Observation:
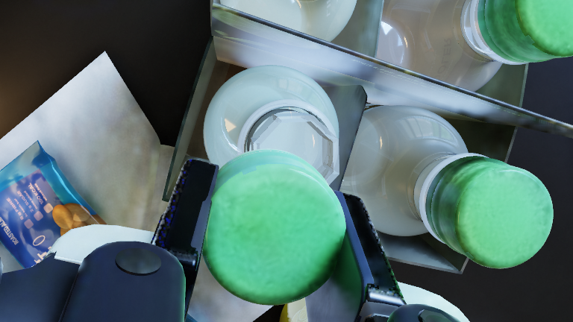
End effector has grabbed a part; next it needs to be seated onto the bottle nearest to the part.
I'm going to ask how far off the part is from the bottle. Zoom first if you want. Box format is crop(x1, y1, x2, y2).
crop(80, 12, 390, 322)
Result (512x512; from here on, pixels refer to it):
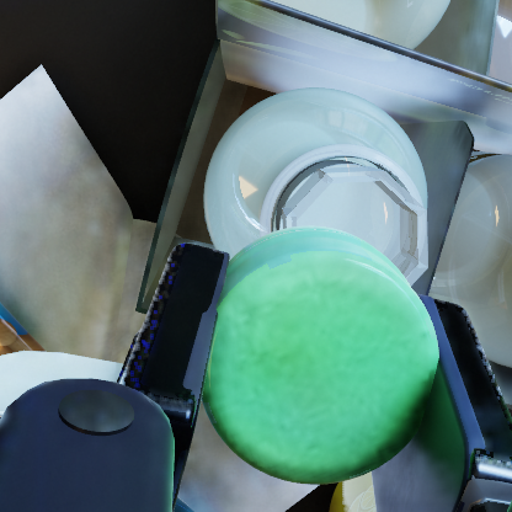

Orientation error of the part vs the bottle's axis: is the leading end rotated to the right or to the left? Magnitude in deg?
0°

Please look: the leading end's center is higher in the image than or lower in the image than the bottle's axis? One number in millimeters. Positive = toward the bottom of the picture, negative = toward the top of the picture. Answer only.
8.8

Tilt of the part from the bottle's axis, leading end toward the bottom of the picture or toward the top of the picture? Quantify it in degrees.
0°

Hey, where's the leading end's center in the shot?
[308, 331]

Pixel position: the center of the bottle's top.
[358, 243]

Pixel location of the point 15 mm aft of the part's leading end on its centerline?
[319, 365]

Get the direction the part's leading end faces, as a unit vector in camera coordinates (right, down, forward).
[-0.11, -0.14, 0.98]

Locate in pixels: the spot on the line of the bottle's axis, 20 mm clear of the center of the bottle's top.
[381, 266]

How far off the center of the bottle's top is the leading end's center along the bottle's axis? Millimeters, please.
Unclear from nearly end-on: about 9 to 21 mm. A side view would help.

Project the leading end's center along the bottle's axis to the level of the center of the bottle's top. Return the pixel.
[301, 307]

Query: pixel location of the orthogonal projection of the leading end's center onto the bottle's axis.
[373, 258]
